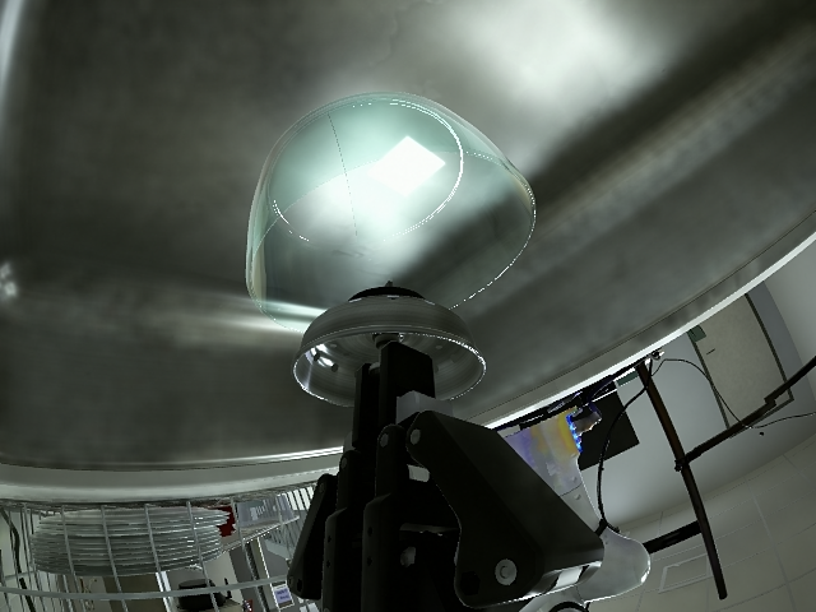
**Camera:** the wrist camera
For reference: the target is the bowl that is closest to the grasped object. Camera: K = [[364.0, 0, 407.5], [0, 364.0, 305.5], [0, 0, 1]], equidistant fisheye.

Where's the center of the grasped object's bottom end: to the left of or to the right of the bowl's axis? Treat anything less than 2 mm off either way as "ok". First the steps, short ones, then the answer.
Leading end at (386, 285), bowl at (400, 269)
Gap along the axis ≈ 8.1 mm
Pushed straight in, it lands at (382, 272)
Its miss has a component of 17.6 px left
Scale that way ≈ 2.0 px/mm
Offset = 17.6 / 2.0 = 8.8 mm
Final answer: Left
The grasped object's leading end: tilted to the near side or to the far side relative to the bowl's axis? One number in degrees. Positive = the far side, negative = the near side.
+10
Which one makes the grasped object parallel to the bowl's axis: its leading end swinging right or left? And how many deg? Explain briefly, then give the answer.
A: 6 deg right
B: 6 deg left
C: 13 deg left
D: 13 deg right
Leading end at (386, 285)
30 mm back along its center line: (387, 339)
If it were straight, that would be at (404, 341)
The difference has a component of 15.1 px left
At about 2.24 px/mm, that's 15.1 / 2.24 = 6.7 mm
Its rear end leans asin(6.7 / 30) = 13° that way, so its leading end points right
Final answer: C
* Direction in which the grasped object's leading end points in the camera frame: [-0.04, -0.82, 0.57]
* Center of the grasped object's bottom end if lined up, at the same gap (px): (404, 282)
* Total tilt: 17 deg
